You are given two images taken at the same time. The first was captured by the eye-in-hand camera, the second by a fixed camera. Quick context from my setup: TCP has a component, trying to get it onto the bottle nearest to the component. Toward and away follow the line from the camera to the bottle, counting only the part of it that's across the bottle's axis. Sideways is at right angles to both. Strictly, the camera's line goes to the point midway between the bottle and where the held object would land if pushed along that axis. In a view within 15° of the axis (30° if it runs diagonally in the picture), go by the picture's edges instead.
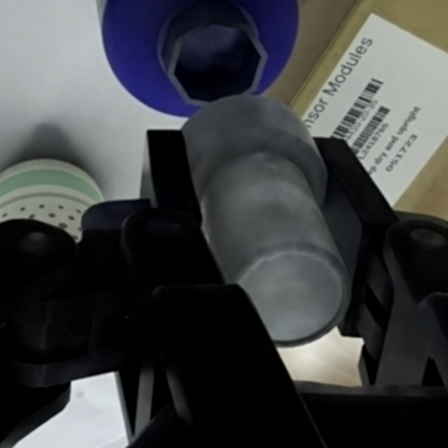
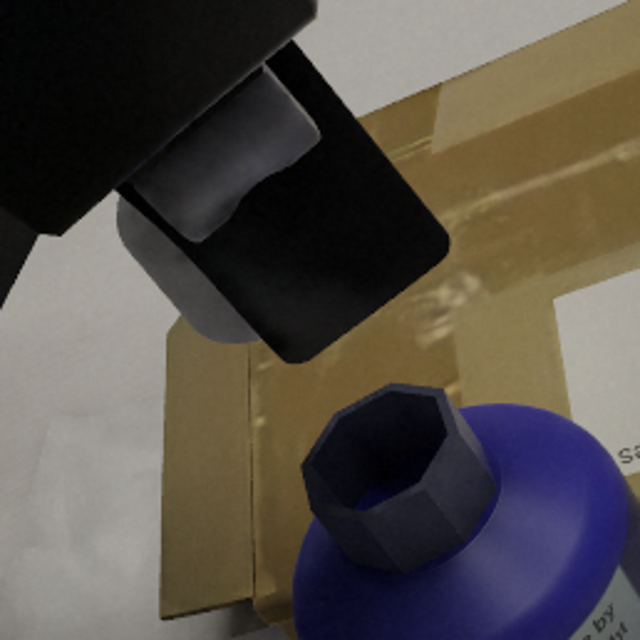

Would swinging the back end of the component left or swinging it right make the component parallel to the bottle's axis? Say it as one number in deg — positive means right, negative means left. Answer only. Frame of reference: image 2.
3

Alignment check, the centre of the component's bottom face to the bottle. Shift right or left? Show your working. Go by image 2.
Leading end at (286,245), bottle at (377,449)
Gap along the axis ≈ 33.7 mm
Pushed straight on, it lands at (415,428)
Its miss has a component of 43.6 px right
Scale that way ≈ 7.71 px/mm
Offset = 43.6 / 7.71 = 5.7 mm
Final answer: Left

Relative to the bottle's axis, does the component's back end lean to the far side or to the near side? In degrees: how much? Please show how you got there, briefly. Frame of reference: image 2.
Leading end at (286,245)
10 mm back along its center line: (239,188)
If it were straight, that would be at (242,183)
The difference has a component of 2.4 px to the near side
At about 4.29 px/mm, that's 2.4 / 4.29 = 0.6 mm
Its back end leans asin(0.6 / 10) = 3° that way, so its leading end points to the far side
Final answer: 3° to the near side
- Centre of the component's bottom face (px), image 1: (241,160)
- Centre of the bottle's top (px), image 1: (217,65)
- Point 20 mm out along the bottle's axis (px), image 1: (235,104)
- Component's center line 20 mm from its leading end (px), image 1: (259,211)
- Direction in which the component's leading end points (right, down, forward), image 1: [-0.01, -0.41, 0.91]
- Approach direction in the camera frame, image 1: [-0.06, -0.46, 0.89]
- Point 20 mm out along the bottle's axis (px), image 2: (301,347)
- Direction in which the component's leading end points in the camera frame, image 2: [0.54, 0.55, 0.64]
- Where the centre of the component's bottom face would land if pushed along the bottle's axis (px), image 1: (210,87)

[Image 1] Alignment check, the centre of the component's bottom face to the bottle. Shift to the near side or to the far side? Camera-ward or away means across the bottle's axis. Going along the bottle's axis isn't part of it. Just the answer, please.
Near side
